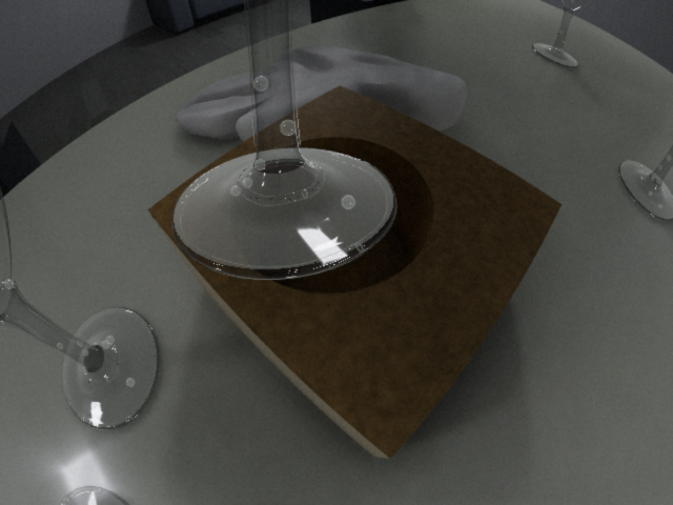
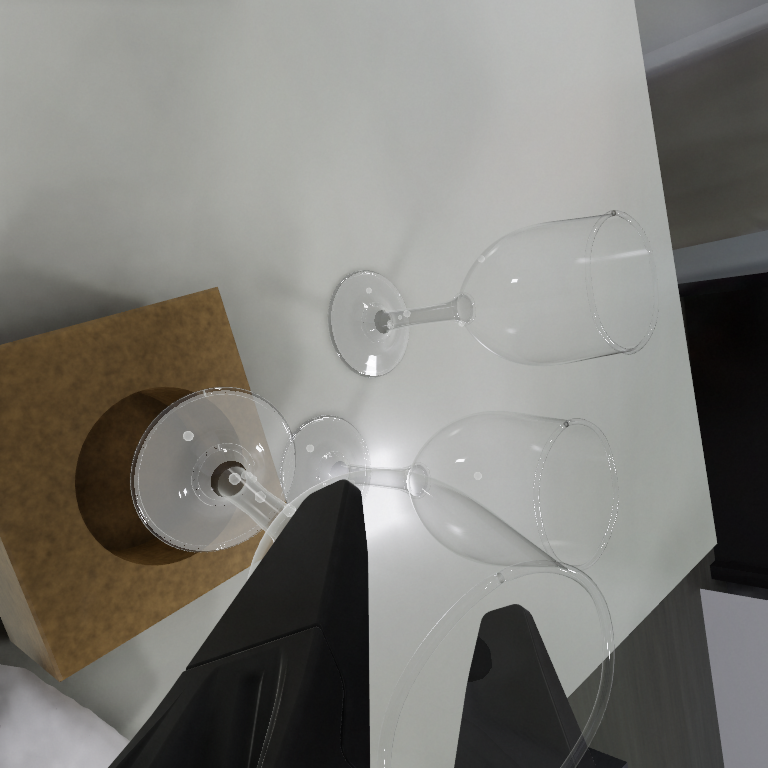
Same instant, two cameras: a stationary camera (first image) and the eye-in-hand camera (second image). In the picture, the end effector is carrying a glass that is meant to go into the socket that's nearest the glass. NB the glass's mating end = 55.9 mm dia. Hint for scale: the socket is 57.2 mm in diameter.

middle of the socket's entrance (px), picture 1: (330, 200)
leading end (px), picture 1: (282, 202)
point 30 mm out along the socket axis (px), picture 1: (324, 108)
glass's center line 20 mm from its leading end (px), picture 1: (276, 126)
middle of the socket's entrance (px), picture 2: (167, 475)
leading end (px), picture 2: (217, 469)
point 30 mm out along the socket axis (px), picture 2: (212, 480)
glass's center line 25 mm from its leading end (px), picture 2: (245, 493)
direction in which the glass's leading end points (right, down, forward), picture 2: [-0.54, -0.18, 0.82]
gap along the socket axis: 8.0 mm
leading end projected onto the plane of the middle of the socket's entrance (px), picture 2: (205, 468)
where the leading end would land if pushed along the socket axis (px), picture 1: (287, 222)
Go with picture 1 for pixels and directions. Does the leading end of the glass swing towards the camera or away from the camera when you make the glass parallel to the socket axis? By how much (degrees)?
15° away
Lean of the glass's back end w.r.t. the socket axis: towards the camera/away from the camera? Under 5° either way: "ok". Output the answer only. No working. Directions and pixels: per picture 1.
away
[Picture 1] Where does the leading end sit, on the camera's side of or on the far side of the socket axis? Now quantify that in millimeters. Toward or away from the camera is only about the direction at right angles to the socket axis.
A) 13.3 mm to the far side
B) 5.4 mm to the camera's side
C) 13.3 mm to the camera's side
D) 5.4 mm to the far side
B
